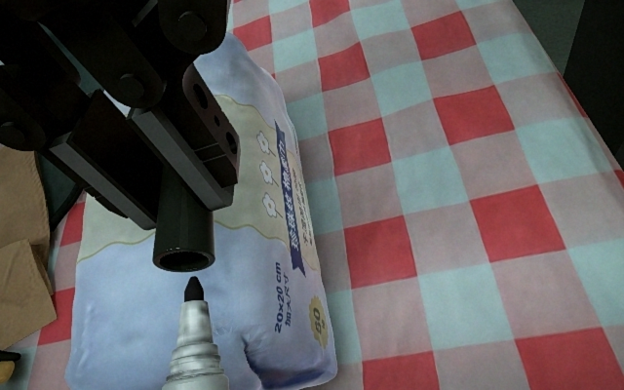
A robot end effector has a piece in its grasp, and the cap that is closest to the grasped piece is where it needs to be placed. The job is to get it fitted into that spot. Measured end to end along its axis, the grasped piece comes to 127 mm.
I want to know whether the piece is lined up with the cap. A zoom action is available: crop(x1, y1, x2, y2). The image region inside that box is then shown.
crop(110, 210, 290, 390)
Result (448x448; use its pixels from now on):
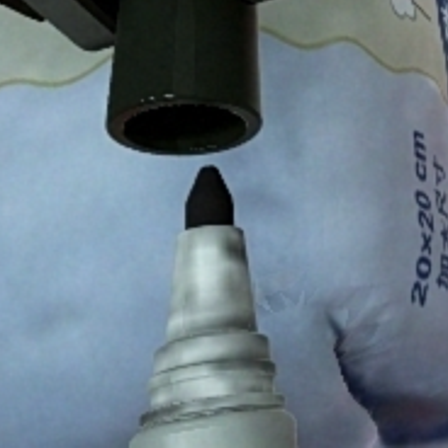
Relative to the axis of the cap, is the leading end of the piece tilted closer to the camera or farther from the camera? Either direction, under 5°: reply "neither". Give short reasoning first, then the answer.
Leading end at (208, 167)
20 mm back along its center line: (212, 355)
If it were straight, that would be at (205, 355)
The difference has a component of 1.0 px farther from the camera
At about 2.07 px/mm, that's 1.0 / 2.07 = 0.5 mm
Its tail end leans asin(0.5 / 20) = 1° that way, so its leading end points closer to the camera
Answer: neither
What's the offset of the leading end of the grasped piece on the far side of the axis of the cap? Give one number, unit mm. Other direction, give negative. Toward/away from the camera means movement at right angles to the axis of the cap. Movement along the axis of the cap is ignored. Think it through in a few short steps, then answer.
Leading end at (208, 167), cap at (185, 129)
Gap along the axis ≈ 3.0 mm
Pushed straight in, it lands at (208, 142)
Its miss has a component of 13.6 px farther from the camera
Scale that way ≈ 3.48 px/mm
Offset = 13.6 / 3.48 = 3.9 mm
Answer: +3.9
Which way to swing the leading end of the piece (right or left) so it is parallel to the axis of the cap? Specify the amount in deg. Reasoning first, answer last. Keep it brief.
Leading end at (208, 167)
20 mm back along its center line: (212, 355)
If it were straight, that would be at (205, 355)
The difference has a component of 7.2 px right
At about 10.32 px/mm, that's 7.2 / 10.32 = 0.7 mm
Its tail end leans asin(0.7 / 20) = 2° that way, so its leading end points left
Answer: 2° right
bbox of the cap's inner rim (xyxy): [123, 105, 245, 150]
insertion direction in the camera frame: [-0.14, -0.85, 0.51]
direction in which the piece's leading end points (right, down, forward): [-0.16, -0.86, 0.48]
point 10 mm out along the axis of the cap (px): (183, 218)
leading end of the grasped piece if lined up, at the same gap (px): (185, 155)
